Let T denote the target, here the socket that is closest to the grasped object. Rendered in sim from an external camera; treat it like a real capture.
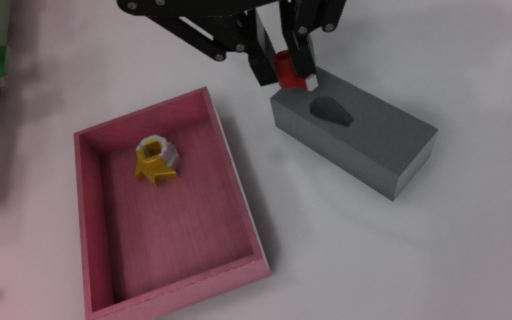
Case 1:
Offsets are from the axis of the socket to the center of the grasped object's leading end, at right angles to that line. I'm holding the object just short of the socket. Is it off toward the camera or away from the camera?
It's off away from the camera.
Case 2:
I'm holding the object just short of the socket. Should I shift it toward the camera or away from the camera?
I should shift it toward the camera.
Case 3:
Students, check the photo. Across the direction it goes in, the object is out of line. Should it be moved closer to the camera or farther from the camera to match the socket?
Closer
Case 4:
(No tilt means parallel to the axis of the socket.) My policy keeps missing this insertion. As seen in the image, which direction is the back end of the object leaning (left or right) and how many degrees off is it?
Left, 9 degrees
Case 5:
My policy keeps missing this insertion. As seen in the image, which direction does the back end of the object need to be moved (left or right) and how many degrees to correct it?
Right, 9 degrees
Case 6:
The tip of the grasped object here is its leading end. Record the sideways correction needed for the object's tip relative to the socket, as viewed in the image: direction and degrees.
Left, 9°
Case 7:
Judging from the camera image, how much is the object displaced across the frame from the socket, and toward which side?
14.4 mm toward the left
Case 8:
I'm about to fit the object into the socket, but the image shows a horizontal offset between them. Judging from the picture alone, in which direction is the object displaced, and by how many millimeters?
Left, 14.4 mm.
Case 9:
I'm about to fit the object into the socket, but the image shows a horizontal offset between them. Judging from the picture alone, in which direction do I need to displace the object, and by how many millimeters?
Right, 14.4 mm.
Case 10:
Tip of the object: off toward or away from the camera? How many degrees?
Toward, 16°
